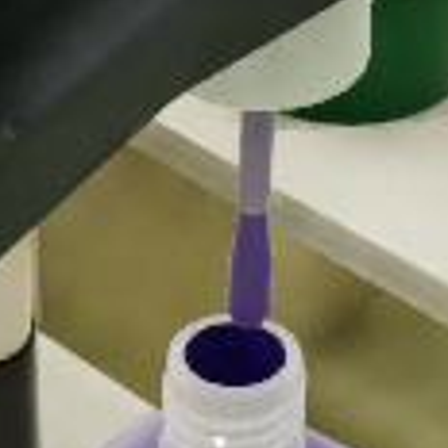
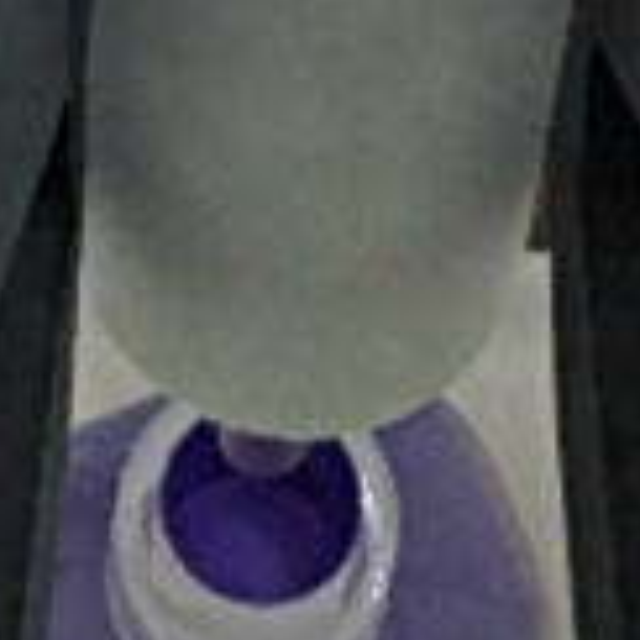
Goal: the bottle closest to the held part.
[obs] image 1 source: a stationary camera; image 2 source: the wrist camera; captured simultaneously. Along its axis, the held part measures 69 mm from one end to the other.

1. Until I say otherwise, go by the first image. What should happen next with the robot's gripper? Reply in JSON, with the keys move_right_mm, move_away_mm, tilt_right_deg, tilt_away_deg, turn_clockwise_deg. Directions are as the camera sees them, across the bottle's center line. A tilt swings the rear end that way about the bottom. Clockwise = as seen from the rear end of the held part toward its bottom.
{"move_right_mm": -1.1, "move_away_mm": -1.4, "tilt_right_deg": -1, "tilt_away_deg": -1, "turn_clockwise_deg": 0}

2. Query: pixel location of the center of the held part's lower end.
[247, 319]

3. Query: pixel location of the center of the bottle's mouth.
[234, 353]

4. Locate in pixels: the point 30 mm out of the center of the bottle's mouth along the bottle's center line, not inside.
[243, 72]

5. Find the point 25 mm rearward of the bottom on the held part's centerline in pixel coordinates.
[259, 82]

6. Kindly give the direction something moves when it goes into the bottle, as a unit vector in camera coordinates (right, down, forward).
[0.07, 0.73, 0.68]

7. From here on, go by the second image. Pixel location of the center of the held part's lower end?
[261, 443]

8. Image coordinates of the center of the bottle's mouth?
[261, 499]

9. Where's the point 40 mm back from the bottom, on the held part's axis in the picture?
[316, 89]

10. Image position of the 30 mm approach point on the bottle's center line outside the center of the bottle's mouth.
[305, 283]

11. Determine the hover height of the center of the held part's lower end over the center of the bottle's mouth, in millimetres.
2.8 mm

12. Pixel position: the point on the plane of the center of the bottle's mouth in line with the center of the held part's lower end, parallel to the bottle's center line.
[258, 460]

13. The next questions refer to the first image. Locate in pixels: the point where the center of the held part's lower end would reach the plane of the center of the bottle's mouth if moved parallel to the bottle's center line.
[247, 343]

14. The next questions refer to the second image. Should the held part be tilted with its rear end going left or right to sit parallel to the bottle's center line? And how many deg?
Right, 1 degree

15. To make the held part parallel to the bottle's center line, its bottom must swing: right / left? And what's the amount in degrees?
Left, 1 degree
